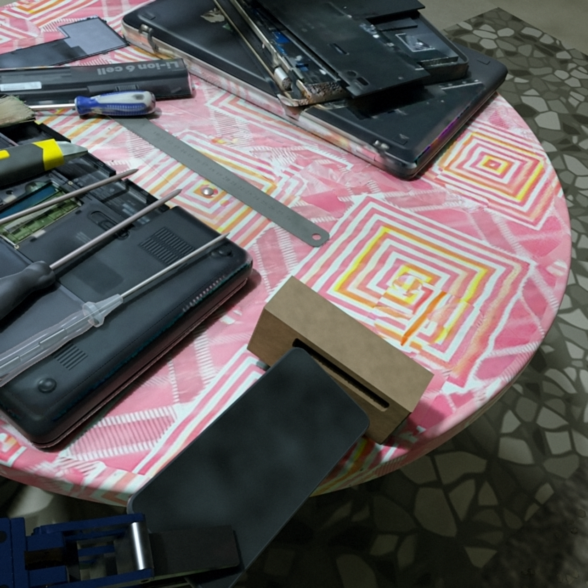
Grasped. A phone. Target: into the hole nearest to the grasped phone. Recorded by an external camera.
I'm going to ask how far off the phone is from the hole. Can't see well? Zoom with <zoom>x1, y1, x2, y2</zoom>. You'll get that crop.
<zoom>180, 228, 540, 588</zoom>
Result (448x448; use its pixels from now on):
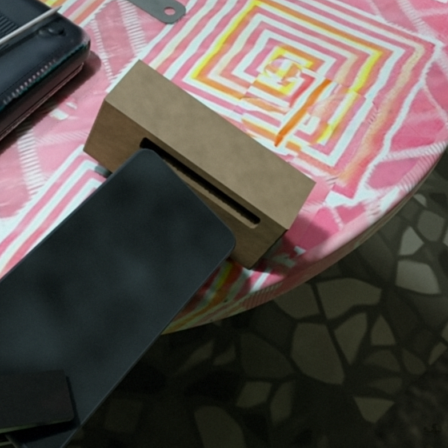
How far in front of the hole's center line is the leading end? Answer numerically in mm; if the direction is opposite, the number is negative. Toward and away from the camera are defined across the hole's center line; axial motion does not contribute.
0
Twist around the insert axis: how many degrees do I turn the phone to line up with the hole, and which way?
8°, counterclockwise
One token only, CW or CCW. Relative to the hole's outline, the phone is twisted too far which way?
CW
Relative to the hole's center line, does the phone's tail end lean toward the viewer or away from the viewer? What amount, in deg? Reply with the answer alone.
toward, 2 deg
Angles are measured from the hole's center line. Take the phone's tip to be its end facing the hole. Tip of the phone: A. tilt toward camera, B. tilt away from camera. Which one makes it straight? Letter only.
A
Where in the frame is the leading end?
[191, 193]
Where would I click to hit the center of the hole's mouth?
[198, 182]
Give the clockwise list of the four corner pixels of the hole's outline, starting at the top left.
[144, 135], [262, 219], [253, 230], [137, 147]
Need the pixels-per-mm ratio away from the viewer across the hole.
1.0
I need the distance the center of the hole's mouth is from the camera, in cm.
48.4 cm
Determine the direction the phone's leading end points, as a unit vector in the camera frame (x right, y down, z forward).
[0.60, -0.51, 0.61]
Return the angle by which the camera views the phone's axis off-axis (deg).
55 deg
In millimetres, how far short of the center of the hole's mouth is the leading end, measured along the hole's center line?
8 mm
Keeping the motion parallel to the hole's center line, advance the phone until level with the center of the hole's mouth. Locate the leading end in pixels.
[198, 182]
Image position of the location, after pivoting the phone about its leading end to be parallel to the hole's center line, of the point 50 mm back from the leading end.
[144, 258]
